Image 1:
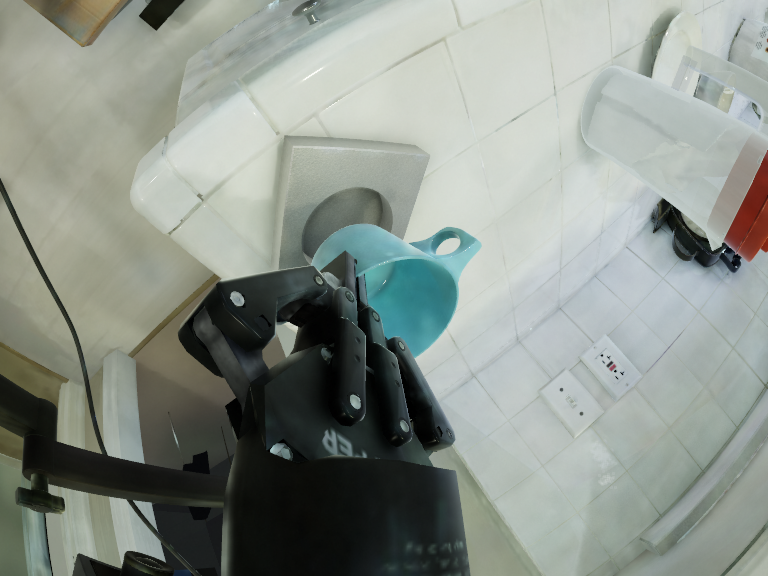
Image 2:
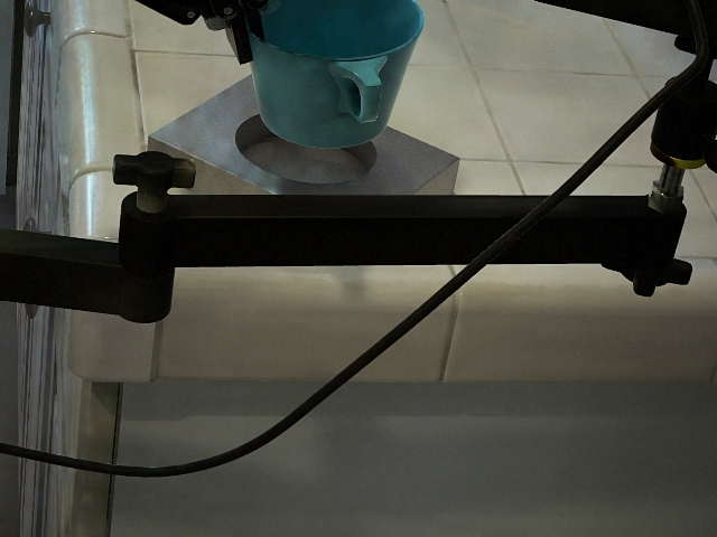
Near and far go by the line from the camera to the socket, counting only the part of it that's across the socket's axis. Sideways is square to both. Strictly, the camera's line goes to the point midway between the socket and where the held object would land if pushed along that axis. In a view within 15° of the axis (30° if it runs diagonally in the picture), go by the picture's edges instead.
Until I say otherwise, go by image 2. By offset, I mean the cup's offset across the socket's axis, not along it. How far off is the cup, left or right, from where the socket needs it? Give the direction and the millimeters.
7.3 mm right
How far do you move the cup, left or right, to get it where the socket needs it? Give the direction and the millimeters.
7.3 mm left
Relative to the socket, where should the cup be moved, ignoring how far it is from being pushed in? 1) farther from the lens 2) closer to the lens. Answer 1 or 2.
1
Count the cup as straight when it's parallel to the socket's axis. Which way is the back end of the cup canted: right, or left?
It's canted left.
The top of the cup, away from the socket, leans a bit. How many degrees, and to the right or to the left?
5° to the left
